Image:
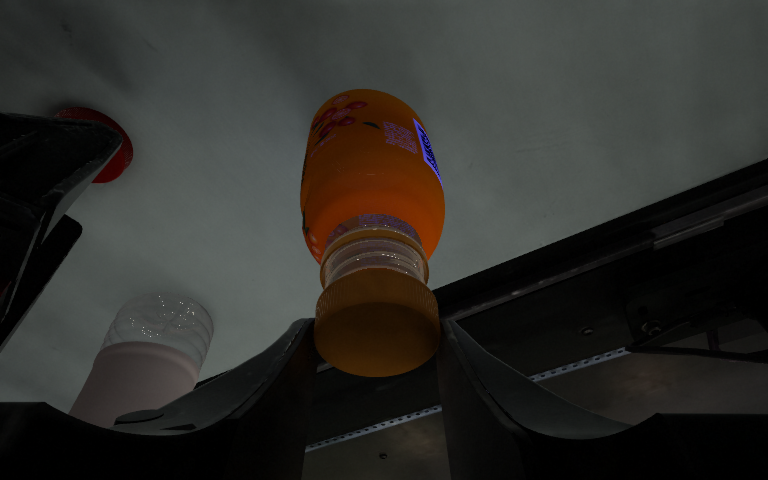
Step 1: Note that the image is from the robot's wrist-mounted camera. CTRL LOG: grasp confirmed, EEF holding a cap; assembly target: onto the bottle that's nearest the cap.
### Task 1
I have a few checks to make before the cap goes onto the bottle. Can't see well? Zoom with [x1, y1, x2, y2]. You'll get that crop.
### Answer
[260, 220, 460, 420]
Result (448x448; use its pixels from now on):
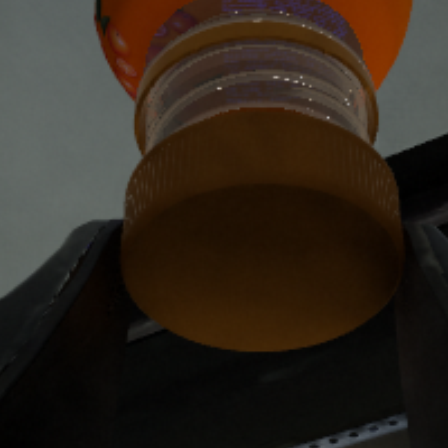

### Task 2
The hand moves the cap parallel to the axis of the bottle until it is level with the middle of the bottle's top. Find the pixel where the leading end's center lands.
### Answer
(260, 166)

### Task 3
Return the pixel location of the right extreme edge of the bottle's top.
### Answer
(367, 175)

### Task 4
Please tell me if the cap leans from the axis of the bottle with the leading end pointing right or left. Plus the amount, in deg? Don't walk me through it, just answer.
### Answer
1 degree right

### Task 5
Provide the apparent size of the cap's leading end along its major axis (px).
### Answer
273

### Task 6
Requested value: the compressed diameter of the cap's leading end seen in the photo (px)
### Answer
179

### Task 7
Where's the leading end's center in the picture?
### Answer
(262, 208)

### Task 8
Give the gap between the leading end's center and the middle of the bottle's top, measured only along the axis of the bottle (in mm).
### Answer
8

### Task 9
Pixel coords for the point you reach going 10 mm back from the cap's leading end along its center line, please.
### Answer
(262, 264)

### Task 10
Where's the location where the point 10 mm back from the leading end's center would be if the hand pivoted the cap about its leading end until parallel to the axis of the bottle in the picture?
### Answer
(264, 264)

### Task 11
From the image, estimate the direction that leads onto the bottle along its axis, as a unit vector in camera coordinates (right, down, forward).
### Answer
[-0.04, -0.65, 0.76]

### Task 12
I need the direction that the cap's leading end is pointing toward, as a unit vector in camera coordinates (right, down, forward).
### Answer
[-0.02, -0.65, 0.76]

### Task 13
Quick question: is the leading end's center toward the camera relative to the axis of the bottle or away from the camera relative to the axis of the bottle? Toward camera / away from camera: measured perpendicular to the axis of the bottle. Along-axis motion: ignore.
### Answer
toward

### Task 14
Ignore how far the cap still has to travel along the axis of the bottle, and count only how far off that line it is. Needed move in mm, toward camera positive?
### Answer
-3 mm

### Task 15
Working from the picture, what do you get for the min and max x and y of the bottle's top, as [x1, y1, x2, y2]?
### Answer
[150, 102, 366, 247]

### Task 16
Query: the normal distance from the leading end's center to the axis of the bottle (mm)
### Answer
3
